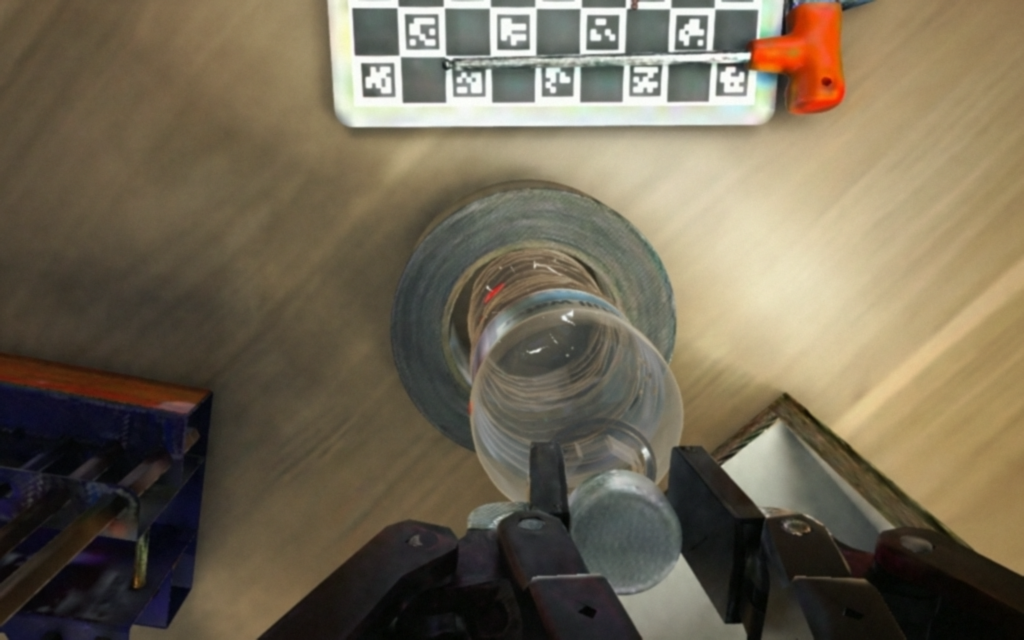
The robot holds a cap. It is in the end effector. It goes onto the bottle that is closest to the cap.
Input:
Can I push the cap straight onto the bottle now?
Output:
No. Move the cap 6.2 mm toward the viewer. Then slide it straight on.
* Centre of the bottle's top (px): [603, 489]
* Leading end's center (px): [616, 522]
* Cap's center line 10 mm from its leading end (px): [625, 544]
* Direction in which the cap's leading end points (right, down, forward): [-0.05, -0.22, 0.97]
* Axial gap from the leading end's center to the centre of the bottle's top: 5.1 mm
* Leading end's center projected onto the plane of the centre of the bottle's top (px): [612, 510]
